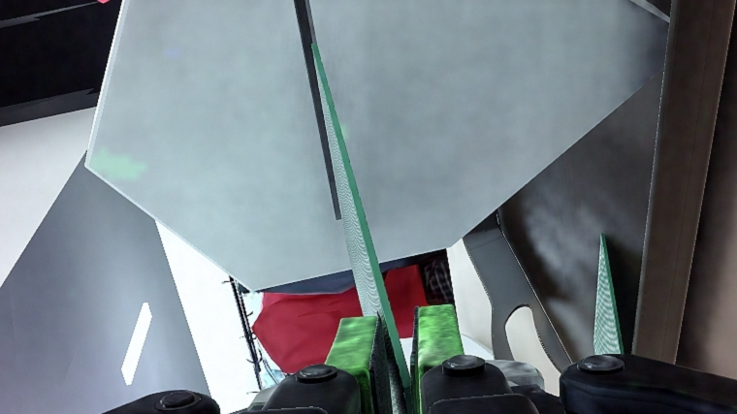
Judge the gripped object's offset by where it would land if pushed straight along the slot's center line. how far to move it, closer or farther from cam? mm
closer, 9 mm

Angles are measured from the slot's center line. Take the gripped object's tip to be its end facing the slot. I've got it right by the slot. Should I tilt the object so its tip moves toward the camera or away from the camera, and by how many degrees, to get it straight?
Tip away from the camera, 4°
